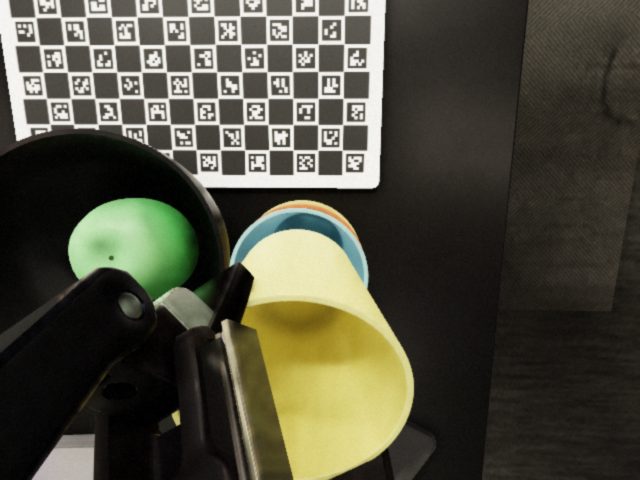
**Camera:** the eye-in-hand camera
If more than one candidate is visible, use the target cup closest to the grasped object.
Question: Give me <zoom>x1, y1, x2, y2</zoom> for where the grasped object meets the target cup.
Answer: <zoom>140, 140, 460, 460</zoom>
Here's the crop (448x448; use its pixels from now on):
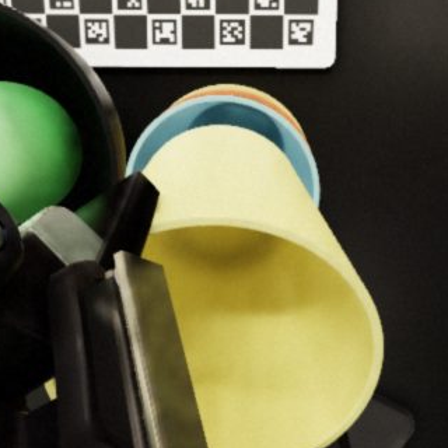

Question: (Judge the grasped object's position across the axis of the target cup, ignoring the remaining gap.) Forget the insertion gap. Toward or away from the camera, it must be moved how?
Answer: Away from the camera

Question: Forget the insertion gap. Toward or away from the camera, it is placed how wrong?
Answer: Too much toward the camera

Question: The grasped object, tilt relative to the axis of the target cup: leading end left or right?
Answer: left

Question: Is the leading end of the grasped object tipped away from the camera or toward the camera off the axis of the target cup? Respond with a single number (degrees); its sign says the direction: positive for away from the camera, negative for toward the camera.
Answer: -9
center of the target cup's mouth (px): [221, 192]
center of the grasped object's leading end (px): [220, 197]
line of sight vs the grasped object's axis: 28°
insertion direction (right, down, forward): [0.03, -0.20, 0.98]
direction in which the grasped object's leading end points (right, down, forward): [-0.03, -0.38, 0.93]
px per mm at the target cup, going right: 2.5
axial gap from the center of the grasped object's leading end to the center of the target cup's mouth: 15 mm
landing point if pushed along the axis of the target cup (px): [223, 185]
